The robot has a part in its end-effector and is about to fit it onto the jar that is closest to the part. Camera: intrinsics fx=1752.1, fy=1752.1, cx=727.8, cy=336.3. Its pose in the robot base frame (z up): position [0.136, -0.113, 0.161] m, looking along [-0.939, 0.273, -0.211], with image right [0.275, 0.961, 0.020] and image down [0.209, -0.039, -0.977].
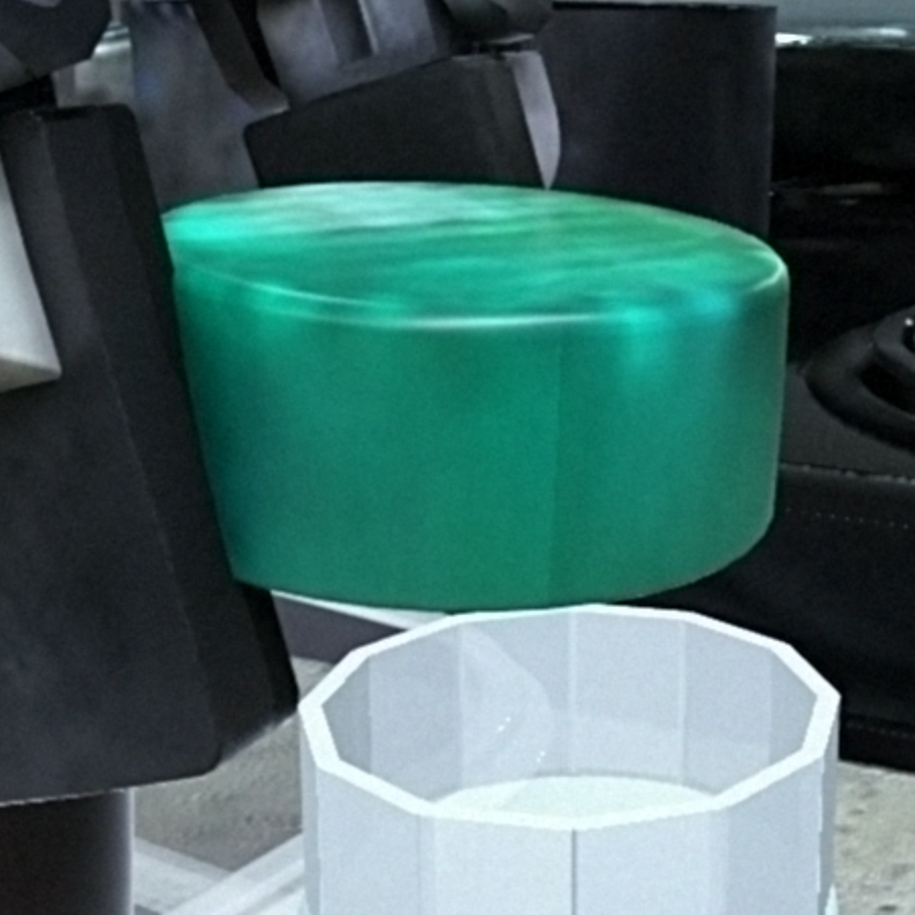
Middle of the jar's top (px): (572, 699)
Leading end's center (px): (460, 493)
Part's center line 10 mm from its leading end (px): (467, 349)
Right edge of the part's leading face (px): (769, 505)
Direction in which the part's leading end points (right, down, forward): [-0.08, 0.97, 0.23]
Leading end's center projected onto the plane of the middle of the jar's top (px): (462, 688)
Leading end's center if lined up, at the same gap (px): (573, 503)
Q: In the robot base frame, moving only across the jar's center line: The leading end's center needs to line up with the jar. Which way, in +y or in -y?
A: +y
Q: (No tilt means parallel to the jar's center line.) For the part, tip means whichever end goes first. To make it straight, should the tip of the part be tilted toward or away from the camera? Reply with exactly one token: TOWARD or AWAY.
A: TOWARD
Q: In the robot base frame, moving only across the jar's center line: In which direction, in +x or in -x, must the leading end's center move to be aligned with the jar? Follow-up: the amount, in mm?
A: 4 mm +x
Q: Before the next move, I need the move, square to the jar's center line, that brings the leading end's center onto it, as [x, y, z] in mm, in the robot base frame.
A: [3.6, 6.9, 0.0]
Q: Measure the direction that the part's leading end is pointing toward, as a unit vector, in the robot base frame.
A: [-0.04, -0.05, -1.00]
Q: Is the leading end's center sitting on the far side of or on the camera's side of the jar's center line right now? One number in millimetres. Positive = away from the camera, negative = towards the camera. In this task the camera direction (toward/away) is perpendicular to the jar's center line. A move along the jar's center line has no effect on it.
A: 2
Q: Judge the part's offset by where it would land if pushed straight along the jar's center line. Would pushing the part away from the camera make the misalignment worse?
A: Yes
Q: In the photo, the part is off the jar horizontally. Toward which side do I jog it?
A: The right side
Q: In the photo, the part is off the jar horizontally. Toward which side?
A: The left side
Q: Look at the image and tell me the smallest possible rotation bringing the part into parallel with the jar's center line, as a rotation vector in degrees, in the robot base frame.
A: [3, -2, 0]
